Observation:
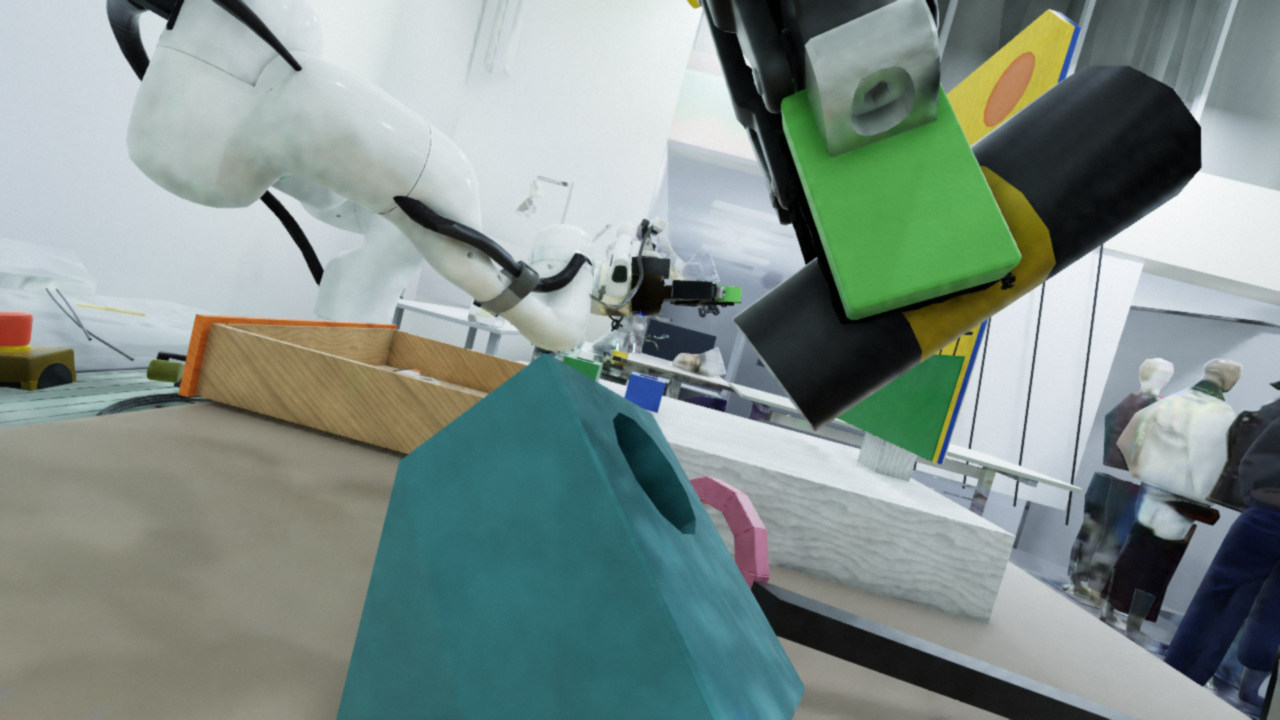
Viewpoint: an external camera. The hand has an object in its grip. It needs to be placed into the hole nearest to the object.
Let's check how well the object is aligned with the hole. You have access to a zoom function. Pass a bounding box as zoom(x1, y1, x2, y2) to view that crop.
zoom(410, 10, 1120, 720)
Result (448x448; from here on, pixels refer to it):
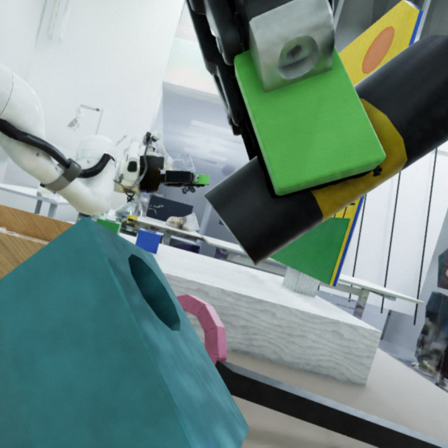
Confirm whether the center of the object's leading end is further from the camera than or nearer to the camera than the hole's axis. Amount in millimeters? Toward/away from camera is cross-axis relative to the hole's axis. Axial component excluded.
further, 3.4 mm
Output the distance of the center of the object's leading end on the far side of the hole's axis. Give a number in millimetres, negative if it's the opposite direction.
3.4
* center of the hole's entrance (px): [155, 291]
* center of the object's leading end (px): [228, 229]
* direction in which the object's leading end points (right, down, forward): [-0.80, 0.58, 0.17]
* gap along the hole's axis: 29.1 mm
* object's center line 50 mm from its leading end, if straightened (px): [378, 128]
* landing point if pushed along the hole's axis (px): [151, 280]
